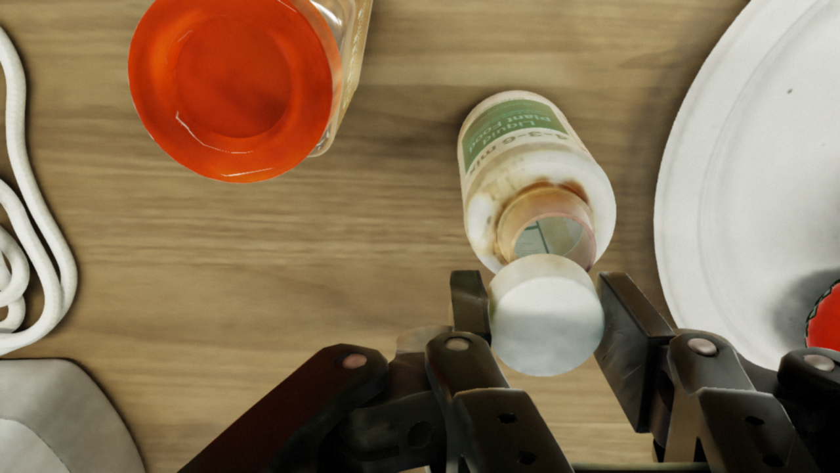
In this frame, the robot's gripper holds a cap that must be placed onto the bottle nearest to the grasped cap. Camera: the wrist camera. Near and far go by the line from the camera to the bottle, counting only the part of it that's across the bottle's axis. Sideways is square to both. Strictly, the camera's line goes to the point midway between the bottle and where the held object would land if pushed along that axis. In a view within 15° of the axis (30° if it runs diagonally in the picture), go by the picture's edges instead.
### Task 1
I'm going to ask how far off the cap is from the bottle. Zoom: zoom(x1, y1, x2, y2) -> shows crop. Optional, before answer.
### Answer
zoom(400, 160, 600, 360)
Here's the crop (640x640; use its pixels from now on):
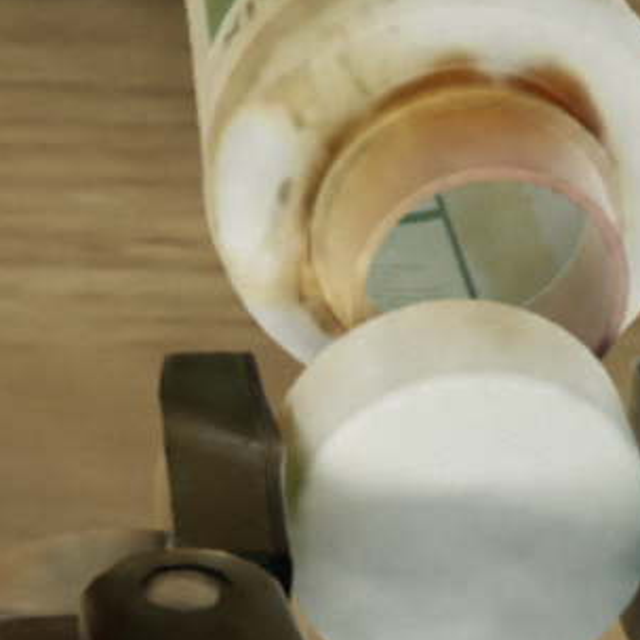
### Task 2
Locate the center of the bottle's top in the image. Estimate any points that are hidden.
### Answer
(490, 296)
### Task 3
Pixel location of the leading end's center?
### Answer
(445, 458)
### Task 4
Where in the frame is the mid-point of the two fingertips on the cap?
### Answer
(432, 464)
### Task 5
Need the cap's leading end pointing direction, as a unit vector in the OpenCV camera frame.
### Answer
[-0.01, -0.42, 0.91]
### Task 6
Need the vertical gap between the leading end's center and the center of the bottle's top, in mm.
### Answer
13.2 mm
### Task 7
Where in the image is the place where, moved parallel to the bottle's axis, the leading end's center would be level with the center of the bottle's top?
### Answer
(421, 376)
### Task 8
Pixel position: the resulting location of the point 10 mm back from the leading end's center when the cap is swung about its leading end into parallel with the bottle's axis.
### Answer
(465, 529)
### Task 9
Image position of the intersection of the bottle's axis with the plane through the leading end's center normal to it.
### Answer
(519, 374)
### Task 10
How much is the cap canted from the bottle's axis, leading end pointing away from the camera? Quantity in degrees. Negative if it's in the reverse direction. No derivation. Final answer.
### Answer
-1.0
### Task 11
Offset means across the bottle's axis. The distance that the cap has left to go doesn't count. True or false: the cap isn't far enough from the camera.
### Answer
False
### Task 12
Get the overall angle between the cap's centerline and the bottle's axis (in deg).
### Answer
1.5°
